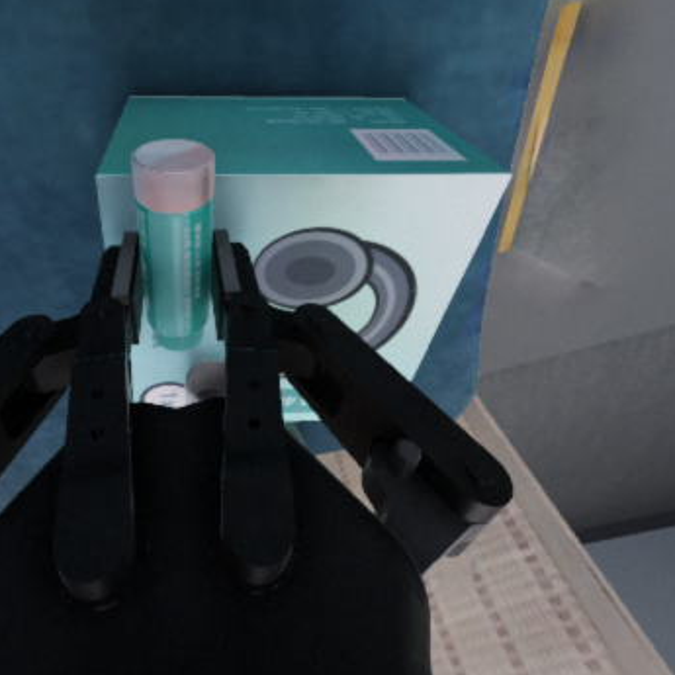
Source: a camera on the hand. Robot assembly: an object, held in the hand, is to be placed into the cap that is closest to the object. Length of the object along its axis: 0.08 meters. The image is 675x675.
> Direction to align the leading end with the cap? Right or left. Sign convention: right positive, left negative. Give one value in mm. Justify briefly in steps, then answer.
Leading end at [179, 331], cap at [212, 380]
Gap along the axis ≈ 36.4 mm
Pushed straight in, it lands at [180, 385]
Its miss has a component of 31.8 px left
Scale that way ≈ 2.13 px/mm
Offset = 31.8 / 2.13 = 14.9 mm
Answer: +14.9

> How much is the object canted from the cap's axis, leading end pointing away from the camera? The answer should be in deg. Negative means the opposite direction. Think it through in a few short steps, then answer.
If it were straight, the object would be seen about 43° from end-on
It's seen about 42° from end-on
Its tail end leans 43 - 42 = 1° towards the camera, so its leading end points away from the camera
Answer: +1

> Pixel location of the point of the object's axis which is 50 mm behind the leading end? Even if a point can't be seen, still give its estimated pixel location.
[175, 232]

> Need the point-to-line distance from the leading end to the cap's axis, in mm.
15.2 mm
